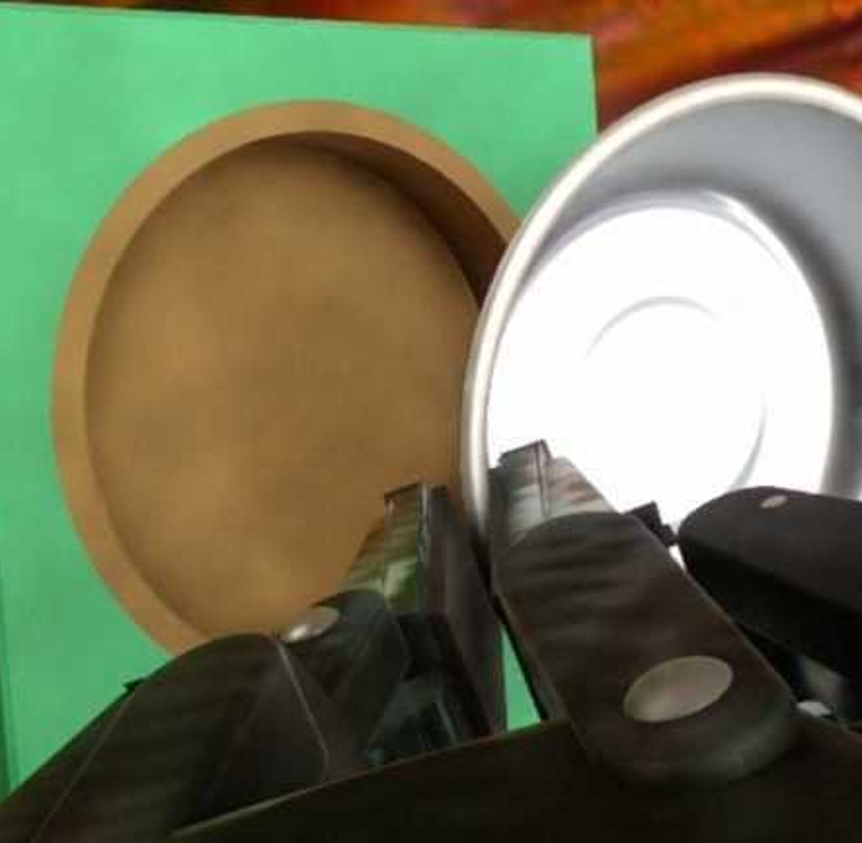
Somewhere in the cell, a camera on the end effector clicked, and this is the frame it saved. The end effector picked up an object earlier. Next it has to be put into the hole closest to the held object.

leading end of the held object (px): [661, 406]
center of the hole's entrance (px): [339, 401]
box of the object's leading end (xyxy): [459, 177, 838, 629]
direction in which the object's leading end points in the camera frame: [-0.52, -0.10, 0.85]
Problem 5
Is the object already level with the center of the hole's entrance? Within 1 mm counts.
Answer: no
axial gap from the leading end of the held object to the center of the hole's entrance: 32.1 mm
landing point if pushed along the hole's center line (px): [502, 406]
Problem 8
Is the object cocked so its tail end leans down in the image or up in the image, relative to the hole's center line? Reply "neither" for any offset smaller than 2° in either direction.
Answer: down
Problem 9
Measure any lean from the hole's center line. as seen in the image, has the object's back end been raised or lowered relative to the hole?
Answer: it's been lowered.
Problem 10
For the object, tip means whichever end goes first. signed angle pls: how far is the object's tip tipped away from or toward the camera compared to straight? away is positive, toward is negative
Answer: +8°
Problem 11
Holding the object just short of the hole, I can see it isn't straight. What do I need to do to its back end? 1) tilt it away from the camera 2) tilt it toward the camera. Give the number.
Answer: 1
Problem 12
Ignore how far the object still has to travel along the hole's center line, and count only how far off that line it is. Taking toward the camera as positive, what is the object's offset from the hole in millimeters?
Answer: -25.5 mm
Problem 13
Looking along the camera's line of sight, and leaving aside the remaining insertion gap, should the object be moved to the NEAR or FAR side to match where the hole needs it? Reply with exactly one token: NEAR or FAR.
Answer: NEAR
